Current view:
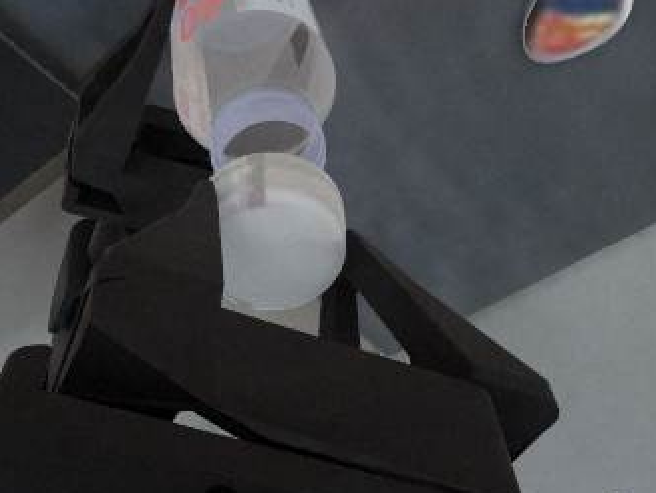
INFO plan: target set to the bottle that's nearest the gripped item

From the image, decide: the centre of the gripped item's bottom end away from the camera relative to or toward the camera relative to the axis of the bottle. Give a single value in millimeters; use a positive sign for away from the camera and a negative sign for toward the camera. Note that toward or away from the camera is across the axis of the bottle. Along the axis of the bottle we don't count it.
-0.7
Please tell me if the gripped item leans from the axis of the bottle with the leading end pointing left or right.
right
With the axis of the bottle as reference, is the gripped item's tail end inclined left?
yes
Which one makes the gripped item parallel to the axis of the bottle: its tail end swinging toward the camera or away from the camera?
away
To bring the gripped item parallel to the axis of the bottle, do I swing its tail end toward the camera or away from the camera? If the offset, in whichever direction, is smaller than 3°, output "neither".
away
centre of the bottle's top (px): [270, 164]
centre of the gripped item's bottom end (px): [269, 213]
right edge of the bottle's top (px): [326, 153]
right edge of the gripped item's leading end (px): [342, 203]
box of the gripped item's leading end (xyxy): [196, 149, 342, 270]
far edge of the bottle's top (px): [278, 205]
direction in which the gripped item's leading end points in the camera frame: [0.01, -0.60, 0.80]
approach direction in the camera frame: [-0.11, -0.69, 0.71]
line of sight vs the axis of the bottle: 39°
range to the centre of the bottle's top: 21.0 cm
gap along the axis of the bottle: 22.3 mm
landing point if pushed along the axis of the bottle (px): [260, 165]
